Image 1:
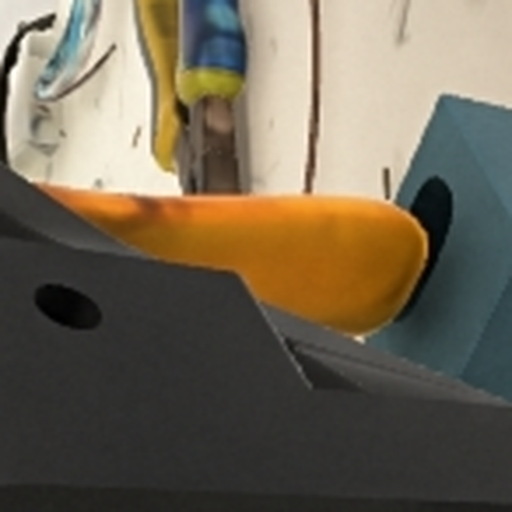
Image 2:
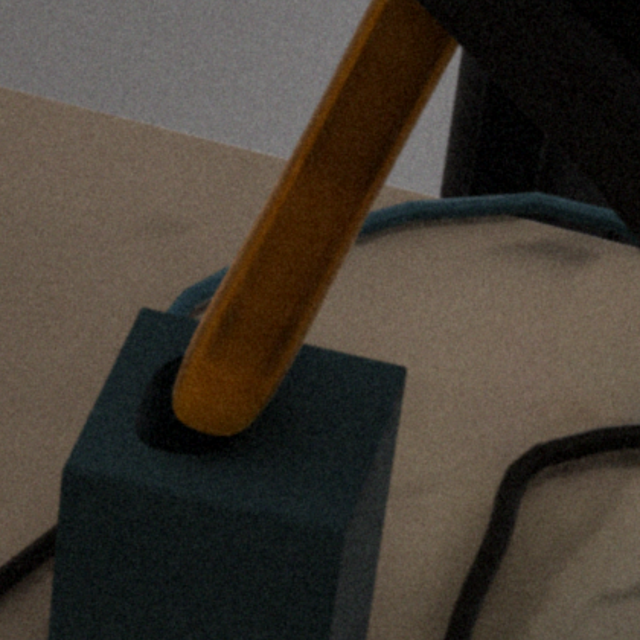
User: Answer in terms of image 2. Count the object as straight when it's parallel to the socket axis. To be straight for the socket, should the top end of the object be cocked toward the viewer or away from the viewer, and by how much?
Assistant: Toward the viewer, 2.1°
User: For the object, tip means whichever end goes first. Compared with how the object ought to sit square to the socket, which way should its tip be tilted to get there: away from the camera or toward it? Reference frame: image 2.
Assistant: Away from the camera
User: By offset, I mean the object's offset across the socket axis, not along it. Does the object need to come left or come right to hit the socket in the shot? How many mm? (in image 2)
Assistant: Left, 1 mm
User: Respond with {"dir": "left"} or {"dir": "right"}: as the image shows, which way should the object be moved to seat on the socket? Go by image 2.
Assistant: {"dir": "left"}
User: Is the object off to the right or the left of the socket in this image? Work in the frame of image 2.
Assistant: The right
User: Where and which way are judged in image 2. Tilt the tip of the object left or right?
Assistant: Right
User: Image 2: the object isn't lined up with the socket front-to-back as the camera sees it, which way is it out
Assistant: forward, toward the camera
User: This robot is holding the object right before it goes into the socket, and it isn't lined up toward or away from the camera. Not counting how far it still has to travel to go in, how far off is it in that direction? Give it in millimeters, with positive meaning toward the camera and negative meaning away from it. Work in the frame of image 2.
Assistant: +3 mm
